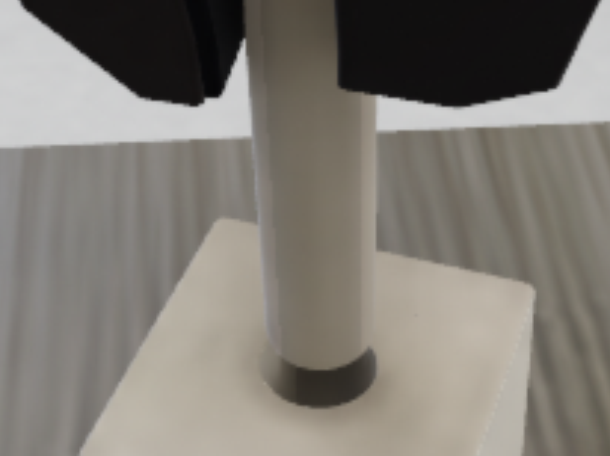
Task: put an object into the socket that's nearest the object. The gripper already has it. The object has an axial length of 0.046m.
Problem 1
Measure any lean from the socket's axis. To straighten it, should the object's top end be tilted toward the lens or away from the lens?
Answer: Away from the lens, 9 degrees.
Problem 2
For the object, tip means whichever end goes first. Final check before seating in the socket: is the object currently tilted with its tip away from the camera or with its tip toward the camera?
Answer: It is tilted with its tip 9° away from the camera.
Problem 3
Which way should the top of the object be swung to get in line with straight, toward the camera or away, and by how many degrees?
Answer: Away from the camera, 9°
